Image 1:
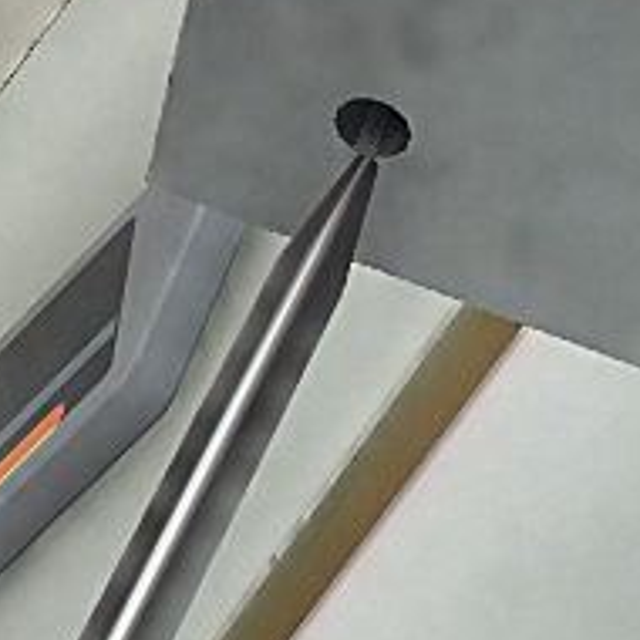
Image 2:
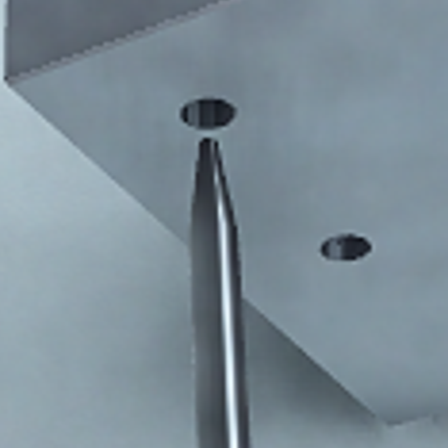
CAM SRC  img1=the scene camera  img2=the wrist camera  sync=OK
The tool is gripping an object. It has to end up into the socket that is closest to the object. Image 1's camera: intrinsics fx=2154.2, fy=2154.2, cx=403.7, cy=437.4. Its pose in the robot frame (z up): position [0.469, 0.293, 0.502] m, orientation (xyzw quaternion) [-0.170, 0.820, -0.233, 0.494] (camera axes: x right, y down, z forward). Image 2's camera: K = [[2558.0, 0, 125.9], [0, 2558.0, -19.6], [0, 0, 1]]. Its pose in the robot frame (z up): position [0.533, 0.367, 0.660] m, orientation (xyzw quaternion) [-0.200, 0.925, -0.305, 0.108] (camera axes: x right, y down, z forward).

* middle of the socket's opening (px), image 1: [372, 128]
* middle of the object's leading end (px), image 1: [366, 165]
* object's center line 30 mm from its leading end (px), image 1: [201, 490]
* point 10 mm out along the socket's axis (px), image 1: [332, 233]
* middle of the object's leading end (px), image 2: [208, 143]
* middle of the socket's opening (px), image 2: [208, 113]
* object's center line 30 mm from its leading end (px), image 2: [221, 409]
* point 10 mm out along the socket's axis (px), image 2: [211, 201]
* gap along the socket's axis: 3 mm
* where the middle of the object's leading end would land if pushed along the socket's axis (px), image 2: [207, 117]
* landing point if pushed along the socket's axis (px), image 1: [377, 134]
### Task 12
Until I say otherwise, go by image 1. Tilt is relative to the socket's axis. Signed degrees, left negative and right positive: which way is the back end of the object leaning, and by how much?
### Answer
-4°
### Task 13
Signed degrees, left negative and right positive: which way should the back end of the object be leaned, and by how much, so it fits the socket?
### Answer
+4°
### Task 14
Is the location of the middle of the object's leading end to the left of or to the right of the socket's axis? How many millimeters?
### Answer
0 mm
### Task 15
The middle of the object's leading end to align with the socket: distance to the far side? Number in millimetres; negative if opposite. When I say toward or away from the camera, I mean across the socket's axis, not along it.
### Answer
0
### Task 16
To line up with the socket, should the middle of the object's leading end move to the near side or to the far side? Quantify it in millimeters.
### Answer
0 mm
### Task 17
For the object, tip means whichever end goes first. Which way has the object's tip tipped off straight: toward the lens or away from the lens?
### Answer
Away from the lens, by 3°.
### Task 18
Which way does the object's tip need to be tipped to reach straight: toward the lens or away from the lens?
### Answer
Toward the lens, by 3°.
